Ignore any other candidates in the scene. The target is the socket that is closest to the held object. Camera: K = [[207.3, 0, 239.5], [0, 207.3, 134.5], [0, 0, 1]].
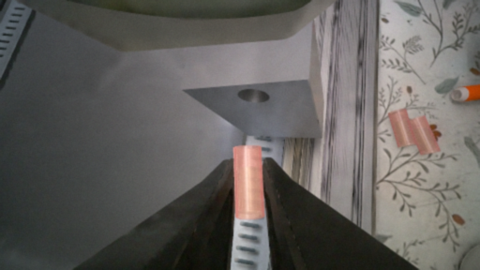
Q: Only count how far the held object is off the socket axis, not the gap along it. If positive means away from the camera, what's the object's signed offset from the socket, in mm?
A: -2.2 mm
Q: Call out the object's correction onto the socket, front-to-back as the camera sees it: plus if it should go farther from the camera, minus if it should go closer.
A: +2.2 mm
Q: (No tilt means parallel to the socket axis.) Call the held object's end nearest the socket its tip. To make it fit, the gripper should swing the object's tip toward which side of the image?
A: Right
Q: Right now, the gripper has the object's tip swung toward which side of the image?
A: Left
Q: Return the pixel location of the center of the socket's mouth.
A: (253, 96)
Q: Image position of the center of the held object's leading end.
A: (247, 147)
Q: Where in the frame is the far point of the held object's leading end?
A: (246, 148)
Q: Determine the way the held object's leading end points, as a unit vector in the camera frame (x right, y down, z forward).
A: [-0.03, -0.98, 0.17]
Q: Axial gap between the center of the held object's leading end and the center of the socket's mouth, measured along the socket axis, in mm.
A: 30.1 mm
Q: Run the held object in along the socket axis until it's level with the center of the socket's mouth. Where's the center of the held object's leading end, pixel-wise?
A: (253, 94)
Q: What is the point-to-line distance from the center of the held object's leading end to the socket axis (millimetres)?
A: 2.2
